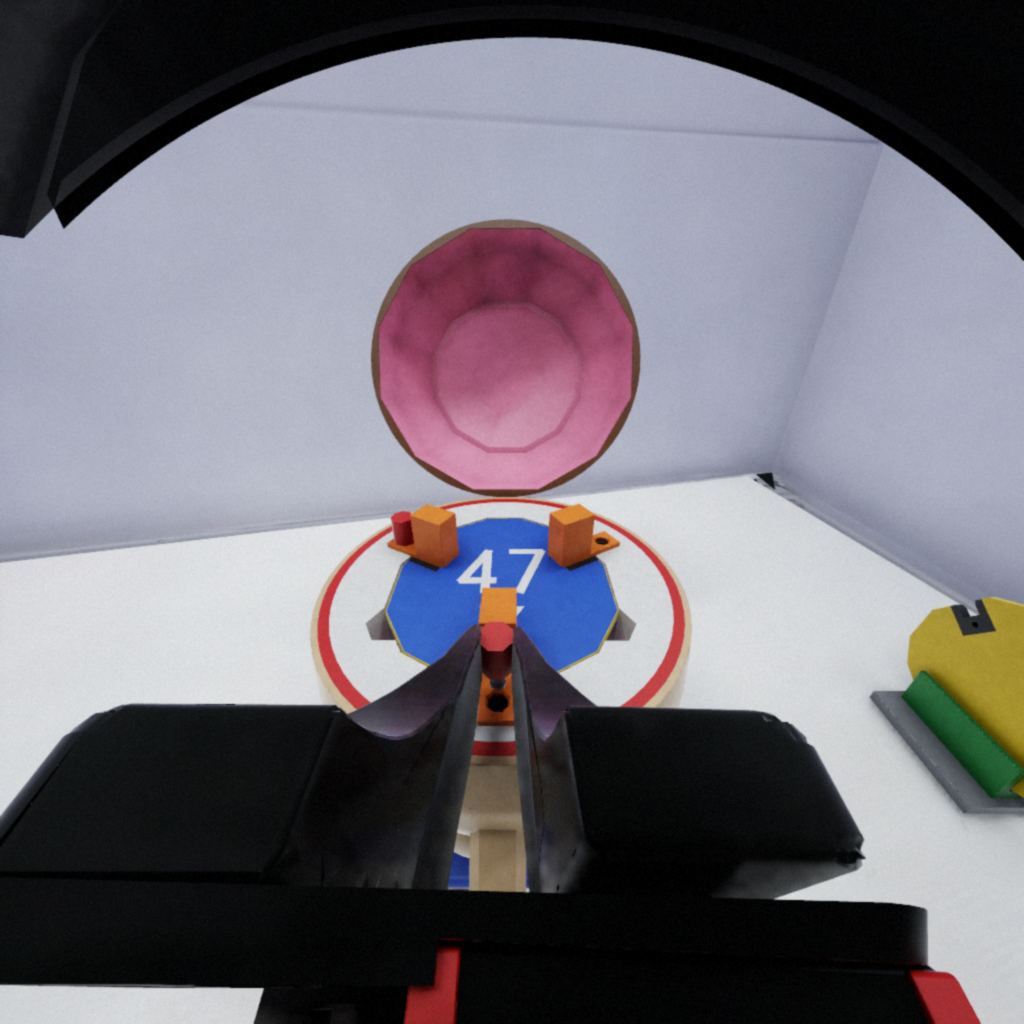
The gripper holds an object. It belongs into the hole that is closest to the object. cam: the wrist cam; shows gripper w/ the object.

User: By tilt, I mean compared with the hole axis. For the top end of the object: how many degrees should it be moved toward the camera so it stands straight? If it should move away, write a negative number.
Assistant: -5.5°
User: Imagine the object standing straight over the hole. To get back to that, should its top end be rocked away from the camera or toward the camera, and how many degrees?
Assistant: Away from the camera, 5.5 degrees.
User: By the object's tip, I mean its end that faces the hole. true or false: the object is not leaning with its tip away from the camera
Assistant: false
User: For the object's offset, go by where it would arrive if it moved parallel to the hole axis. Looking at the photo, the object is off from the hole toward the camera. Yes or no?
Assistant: No
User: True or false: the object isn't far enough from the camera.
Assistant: False
